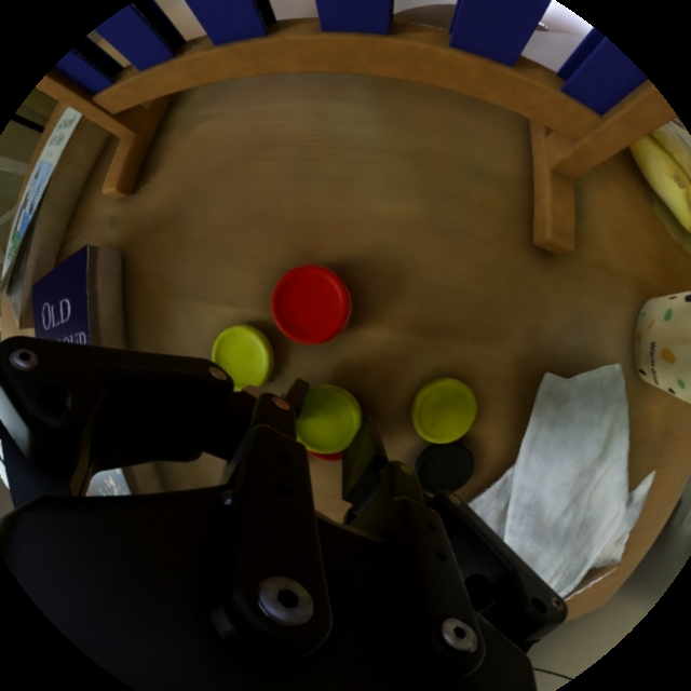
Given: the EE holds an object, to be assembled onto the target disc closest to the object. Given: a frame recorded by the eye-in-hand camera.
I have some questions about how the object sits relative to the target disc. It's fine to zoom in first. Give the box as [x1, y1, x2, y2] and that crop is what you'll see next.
[210, 330, 400, 520]
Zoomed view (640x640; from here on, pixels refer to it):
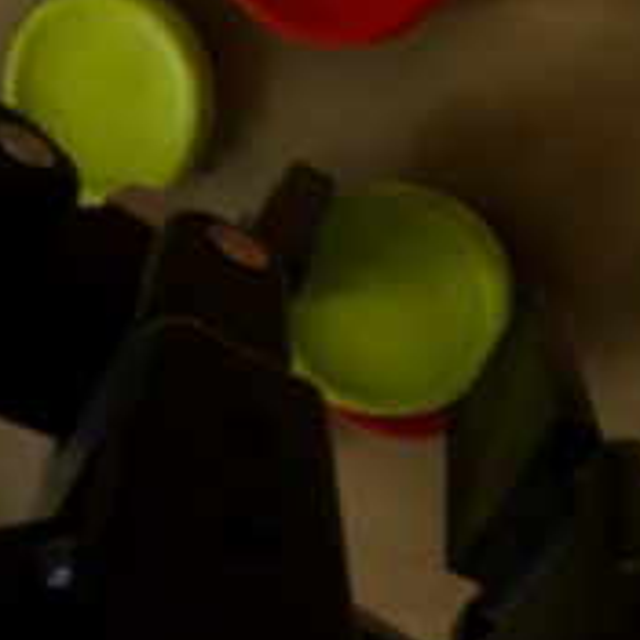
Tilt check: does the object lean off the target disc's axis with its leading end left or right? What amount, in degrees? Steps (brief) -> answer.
Leading end at (391, 295)
10 mm back along its center line: (389, 325)
If it were straight, that would be at (380, 324)
The difference has a component of 8.8 px right
At about 8.15 px/mm, that's 8.8 / 8.15 = 1.1 mm
Its rear end leans asin(1.1 / 10) = 6° that way, so its leading end points left
=> left, 6°
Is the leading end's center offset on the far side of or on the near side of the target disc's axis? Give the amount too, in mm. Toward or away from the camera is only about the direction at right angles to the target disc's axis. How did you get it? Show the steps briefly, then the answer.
Leading end at (391, 295), target disc at (406, 344)
Gap along the axis ≈ 2.5 mm
Pushed straight on, it lands at (394, 288)
Its miss has a component of 48.3 px to the near side
Scale that way ≈ 6.6 px/mm
Offset = 48.3 / 6.6 = 7.3 mm
=> near side, 7.3 mm
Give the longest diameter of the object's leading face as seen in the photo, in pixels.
238 px
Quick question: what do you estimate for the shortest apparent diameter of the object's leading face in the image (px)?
216 px
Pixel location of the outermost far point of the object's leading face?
(358, 394)
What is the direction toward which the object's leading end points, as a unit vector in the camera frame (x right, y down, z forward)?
[-0.04, -0.13, 0.99]
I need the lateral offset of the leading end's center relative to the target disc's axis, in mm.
8.4 mm
